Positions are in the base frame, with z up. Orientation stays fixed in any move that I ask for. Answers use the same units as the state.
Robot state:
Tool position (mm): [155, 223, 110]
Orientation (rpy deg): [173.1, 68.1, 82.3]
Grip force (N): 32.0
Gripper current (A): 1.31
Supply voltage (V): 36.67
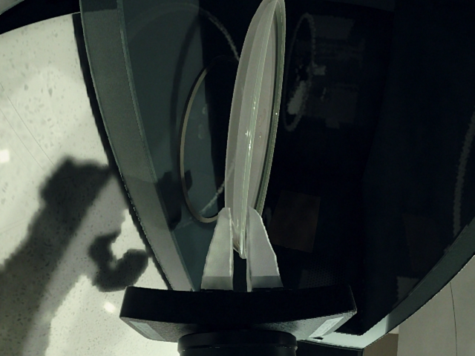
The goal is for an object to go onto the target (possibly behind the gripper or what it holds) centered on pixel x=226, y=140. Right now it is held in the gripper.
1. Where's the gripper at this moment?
[155, 223, 110]
